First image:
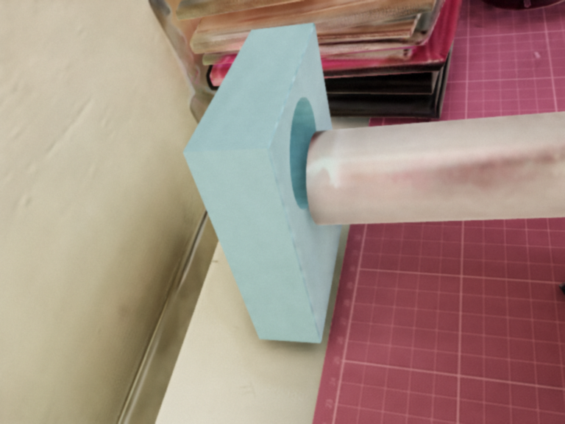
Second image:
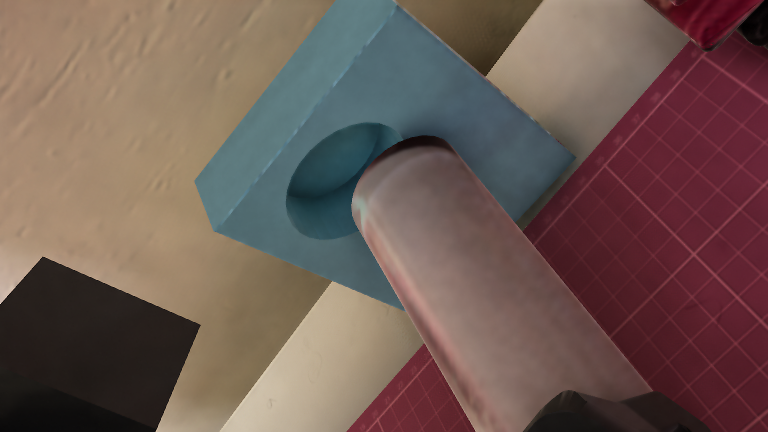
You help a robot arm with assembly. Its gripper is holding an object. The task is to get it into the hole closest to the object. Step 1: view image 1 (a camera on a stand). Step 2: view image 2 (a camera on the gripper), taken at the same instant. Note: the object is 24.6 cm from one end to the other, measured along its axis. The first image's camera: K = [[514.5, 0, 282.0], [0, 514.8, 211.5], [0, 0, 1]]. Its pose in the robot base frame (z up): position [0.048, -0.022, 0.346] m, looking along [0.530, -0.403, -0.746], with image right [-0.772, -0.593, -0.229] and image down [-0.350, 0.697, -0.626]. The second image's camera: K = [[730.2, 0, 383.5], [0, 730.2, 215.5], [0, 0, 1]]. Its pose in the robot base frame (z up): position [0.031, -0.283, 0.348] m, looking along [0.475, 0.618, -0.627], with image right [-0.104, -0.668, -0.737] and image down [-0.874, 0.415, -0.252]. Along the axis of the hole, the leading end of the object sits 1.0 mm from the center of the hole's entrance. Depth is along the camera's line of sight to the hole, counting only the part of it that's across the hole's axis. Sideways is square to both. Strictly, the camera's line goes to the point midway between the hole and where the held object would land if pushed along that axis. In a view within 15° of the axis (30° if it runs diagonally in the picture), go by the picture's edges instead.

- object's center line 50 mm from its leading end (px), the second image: [469, 279]
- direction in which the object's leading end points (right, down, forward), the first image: [-0.95, 0.03, 0.32]
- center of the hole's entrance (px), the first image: [304, 153]
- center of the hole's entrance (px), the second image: [348, 183]
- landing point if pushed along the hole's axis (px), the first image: [316, 177]
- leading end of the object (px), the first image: [318, 177]
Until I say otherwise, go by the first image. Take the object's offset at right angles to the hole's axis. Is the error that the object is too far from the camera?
Yes
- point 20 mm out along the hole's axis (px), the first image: [354, 151]
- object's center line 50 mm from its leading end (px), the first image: [437, 170]
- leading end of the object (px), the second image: [405, 188]
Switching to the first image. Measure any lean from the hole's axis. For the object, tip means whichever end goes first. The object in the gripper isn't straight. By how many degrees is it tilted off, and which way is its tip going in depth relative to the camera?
2°, tip away from the camera
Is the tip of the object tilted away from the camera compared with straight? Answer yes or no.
yes
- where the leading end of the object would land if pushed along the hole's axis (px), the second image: [404, 186]
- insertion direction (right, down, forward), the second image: [-0.40, -0.59, 0.70]
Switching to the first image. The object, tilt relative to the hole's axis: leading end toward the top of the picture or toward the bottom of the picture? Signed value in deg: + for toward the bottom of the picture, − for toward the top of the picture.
2
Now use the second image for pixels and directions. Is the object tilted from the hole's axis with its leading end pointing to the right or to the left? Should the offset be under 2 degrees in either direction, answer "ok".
ok
